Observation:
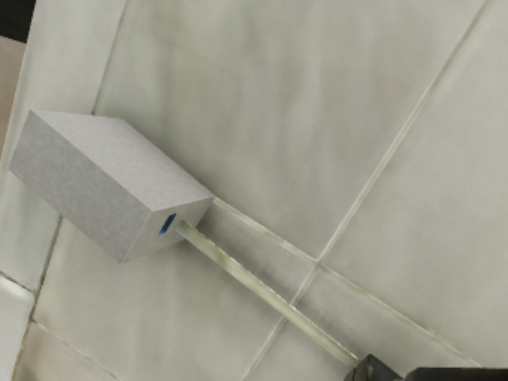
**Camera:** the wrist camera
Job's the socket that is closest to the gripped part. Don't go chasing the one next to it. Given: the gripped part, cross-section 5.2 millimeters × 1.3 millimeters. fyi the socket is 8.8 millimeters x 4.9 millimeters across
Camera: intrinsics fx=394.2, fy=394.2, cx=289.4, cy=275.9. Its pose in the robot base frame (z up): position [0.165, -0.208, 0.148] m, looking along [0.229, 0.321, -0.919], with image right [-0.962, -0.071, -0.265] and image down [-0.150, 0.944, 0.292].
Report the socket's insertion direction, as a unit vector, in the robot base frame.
[0.84, -0.54, 0.00]
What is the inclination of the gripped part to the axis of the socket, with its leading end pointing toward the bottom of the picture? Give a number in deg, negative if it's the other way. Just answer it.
1
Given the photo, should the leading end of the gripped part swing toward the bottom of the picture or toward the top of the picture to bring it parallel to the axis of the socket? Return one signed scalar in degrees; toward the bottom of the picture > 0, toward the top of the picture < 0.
-1
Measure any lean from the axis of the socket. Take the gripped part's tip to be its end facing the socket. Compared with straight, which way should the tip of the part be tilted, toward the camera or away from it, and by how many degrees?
Away from the camera, 2°
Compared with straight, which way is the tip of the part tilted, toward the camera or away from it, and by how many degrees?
Toward the camera, 2°
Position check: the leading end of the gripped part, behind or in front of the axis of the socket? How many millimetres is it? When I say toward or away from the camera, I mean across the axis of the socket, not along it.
9 mm behind
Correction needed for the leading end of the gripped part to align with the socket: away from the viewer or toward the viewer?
toward
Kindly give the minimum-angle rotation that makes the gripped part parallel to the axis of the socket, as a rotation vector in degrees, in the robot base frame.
[1, 2, 0]
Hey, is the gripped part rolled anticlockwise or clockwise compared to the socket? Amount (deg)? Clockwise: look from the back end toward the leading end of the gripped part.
Can't tell exactly from this view: somewhere between 45° clockwise and 5° anticlockwise. A closer look or another angle would help.
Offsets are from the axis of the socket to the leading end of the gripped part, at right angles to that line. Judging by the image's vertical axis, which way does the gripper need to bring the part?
Down
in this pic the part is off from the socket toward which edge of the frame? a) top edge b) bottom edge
a
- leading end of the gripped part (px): (179,224)
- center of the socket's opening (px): (167,224)
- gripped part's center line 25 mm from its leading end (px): (232,266)
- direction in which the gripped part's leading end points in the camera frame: [-0.78, -0.62, -0.02]
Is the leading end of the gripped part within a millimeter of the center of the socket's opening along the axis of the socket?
yes
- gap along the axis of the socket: 1 mm
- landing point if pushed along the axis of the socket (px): (178,223)
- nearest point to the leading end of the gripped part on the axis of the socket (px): (168,225)
